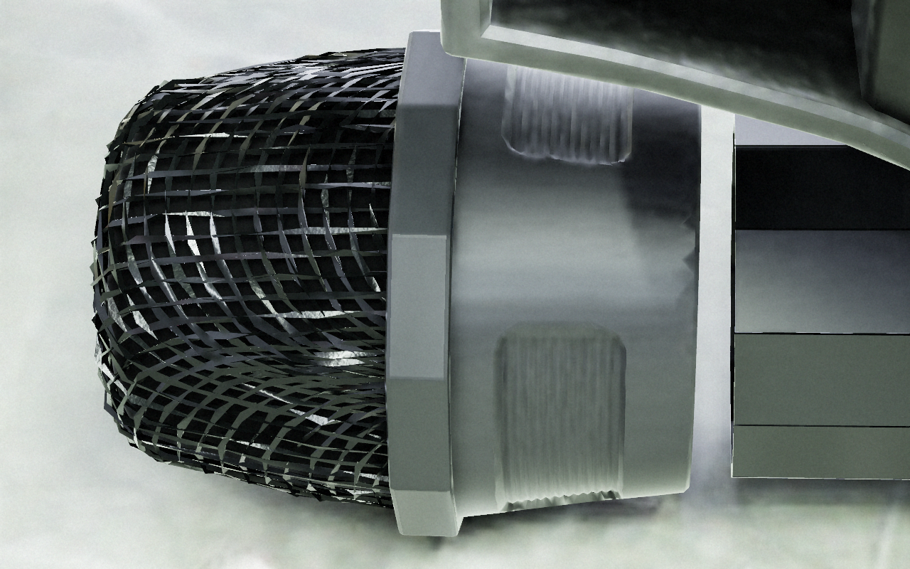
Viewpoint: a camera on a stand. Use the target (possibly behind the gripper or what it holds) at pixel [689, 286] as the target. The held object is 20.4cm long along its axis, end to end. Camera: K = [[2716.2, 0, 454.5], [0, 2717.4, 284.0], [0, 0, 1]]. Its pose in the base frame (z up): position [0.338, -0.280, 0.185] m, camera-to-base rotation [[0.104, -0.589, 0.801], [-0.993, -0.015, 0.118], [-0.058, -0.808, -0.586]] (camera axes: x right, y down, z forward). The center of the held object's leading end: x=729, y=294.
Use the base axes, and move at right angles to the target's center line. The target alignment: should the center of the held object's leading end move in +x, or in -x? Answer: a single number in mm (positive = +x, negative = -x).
-2.0
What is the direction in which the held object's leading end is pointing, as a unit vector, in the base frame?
[-0.04, 1.00, 0.01]
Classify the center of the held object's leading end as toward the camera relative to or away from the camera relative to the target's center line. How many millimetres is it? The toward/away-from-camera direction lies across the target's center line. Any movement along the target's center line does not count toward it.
Can't tell exactly from this view: probably between 5.0 mm toward and 18.0 mm away. A closer look or another angle would help.
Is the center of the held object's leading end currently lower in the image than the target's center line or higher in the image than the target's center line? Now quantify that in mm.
lower, 0.7 mm
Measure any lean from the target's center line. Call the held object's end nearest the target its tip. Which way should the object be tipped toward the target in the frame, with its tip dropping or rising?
rising
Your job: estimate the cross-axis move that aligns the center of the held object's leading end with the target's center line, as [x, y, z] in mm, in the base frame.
[-2.0, -0.2, 2.4]
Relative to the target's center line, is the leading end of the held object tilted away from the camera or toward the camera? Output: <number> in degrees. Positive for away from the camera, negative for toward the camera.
1
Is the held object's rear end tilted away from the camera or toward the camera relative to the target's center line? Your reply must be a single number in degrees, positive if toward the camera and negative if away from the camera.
1
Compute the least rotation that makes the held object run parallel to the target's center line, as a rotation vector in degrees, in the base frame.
[2, 0, -1]
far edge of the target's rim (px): x=685, y=286
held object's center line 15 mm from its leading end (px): x=880, y=293
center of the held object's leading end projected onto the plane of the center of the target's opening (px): x=688, y=293
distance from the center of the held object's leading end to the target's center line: 3.2 mm
